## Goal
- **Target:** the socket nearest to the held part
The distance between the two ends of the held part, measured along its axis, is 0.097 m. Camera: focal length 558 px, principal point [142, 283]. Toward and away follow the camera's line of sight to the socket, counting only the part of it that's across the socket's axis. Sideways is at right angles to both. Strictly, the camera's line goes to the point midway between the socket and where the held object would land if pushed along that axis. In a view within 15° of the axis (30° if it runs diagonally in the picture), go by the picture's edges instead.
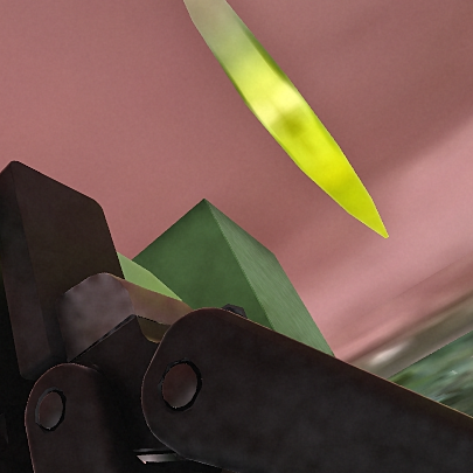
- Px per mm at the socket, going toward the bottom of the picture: 3.7
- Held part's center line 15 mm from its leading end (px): [143, 286]
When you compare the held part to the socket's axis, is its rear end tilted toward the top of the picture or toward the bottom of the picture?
Down
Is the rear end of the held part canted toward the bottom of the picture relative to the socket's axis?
Yes
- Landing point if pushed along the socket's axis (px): [222, 324]
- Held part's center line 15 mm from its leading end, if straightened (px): [141, 280]
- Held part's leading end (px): [181, 302]
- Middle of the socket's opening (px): [226, 327]
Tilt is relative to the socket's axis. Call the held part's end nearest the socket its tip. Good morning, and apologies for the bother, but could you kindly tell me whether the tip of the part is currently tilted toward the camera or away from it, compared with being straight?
Away
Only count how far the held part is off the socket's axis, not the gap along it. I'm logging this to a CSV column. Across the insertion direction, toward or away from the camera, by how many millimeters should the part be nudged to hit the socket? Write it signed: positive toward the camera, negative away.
1.7
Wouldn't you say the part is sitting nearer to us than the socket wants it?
No
